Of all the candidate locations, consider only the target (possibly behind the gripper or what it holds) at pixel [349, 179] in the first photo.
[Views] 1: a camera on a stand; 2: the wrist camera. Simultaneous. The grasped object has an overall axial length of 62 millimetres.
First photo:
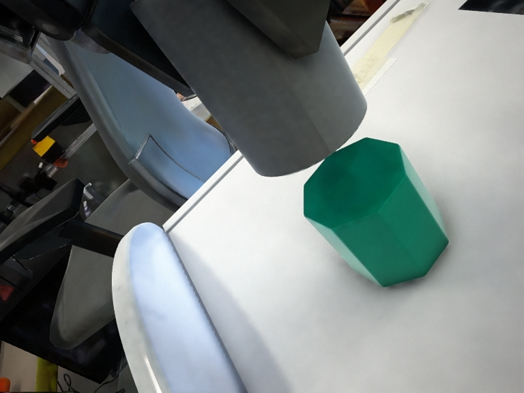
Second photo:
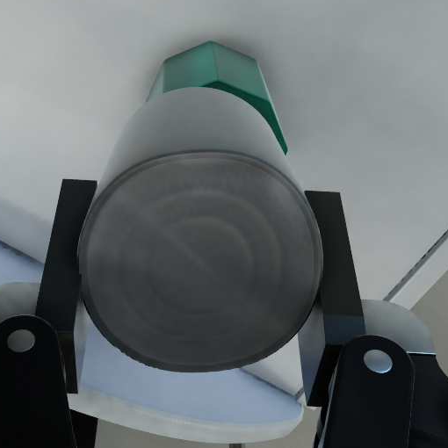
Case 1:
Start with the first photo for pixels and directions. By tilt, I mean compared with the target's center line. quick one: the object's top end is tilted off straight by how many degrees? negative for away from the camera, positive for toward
-7°
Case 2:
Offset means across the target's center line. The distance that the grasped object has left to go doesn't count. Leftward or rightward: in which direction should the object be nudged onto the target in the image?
Rightward
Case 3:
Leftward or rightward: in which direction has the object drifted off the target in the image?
Leftward
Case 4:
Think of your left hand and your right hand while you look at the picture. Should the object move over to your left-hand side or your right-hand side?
It should move over to the right-hand side.
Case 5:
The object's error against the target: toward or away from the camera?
Away
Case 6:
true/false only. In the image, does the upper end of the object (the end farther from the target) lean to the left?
false
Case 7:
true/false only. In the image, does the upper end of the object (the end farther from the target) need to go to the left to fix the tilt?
true
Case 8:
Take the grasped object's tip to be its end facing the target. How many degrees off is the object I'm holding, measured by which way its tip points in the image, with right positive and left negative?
-5°
